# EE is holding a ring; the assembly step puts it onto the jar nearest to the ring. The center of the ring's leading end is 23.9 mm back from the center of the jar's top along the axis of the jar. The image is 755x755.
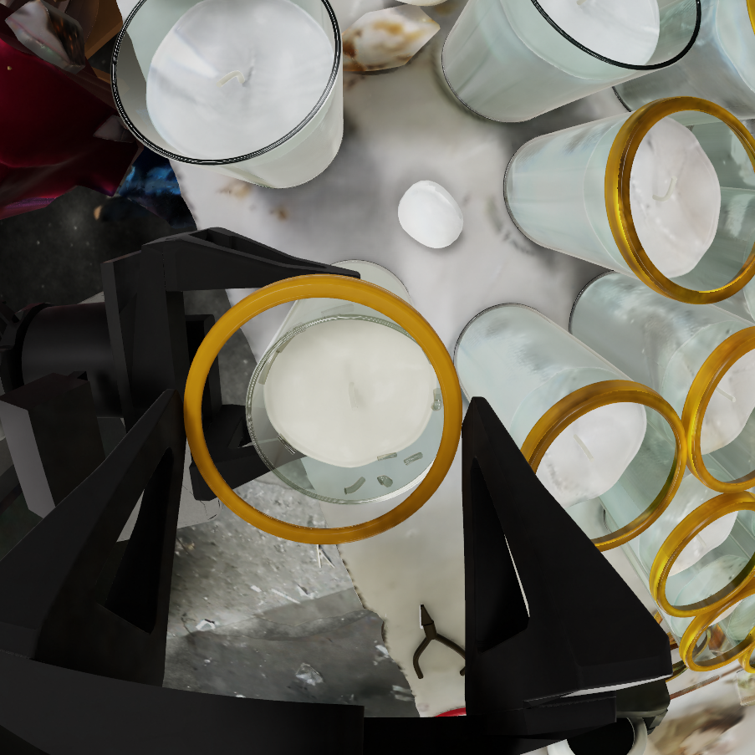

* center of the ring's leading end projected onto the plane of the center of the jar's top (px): (327, 382)
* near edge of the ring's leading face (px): (335, 274)
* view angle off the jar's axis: 25 deg
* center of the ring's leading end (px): (322, 413)
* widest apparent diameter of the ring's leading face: 269 px
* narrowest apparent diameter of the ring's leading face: 257 px
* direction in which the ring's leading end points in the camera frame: [0.02, -0.33, 0.94]
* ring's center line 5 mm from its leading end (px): (321, 418)
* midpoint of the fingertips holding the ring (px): (321, 406)
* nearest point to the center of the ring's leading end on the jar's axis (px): (348, 453)
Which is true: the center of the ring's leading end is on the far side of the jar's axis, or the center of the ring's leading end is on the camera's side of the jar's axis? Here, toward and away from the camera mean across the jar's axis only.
camera's side
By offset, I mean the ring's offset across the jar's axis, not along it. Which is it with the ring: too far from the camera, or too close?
Too close to the camera, 12 mm.
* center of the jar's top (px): (349, 418)
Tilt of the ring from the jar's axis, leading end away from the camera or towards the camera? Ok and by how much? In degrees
away, 7 deg
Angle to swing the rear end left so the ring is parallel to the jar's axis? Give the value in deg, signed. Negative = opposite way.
+1
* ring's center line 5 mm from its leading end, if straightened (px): (321, 420)
